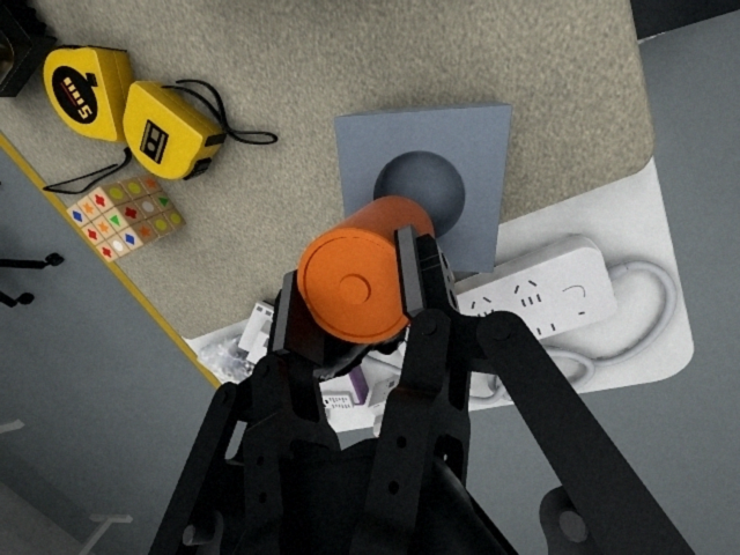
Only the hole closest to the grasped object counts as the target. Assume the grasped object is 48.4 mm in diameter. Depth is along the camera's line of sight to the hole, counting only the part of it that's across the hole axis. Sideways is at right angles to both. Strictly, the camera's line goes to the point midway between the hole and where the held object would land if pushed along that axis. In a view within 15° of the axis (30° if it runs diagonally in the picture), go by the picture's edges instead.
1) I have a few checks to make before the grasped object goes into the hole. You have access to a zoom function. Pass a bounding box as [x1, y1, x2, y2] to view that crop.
[270, 120, 550, 400]
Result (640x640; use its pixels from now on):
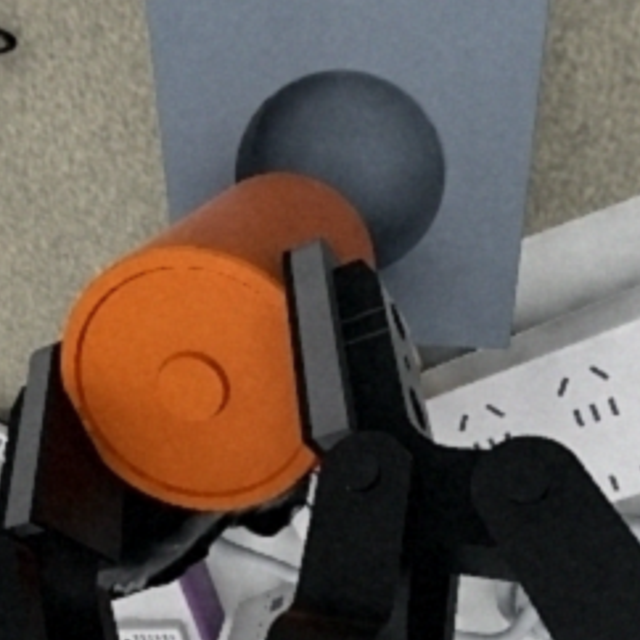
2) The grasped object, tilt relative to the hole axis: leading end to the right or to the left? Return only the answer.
right
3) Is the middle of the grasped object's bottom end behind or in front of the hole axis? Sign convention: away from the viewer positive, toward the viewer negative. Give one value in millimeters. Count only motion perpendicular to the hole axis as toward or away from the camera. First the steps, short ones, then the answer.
Leading end at (281, 265), hole at (336, 180)
Gap along the axis ≈ 5.7 mm
Pushed straight in, it lands at (285, 257)
Its miss has a component of 91.3 px away from the viewer
Scale that way ≈ 3.67 px/mm
Offset = 91.3 / 3.67 = 24.9 mm
Answer: 24.9
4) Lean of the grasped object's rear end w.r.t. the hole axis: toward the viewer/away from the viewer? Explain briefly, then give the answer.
Leading end at (281, 265)
50 mm back along its center line: (235, 328)
If it were straight, that would be at (238, 354)
The difference has a component of 21.4 px toward the viewer
At about 4.18 px/mm, that's 21.4 / 4.18 = 5.1 mm
Its rear end leans asin(5.1 / 50) = 6° that way, so its leading end points away from the viewer
Answer: toward
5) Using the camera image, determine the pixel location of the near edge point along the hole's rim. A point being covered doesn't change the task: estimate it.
(384, 79)
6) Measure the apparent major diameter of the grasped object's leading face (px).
184
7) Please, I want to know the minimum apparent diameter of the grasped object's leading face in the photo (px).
175
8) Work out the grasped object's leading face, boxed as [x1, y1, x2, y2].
[194, 172, 374, 351]
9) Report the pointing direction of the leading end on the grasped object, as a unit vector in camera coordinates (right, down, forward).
[0.25, -0.37, 0.89]
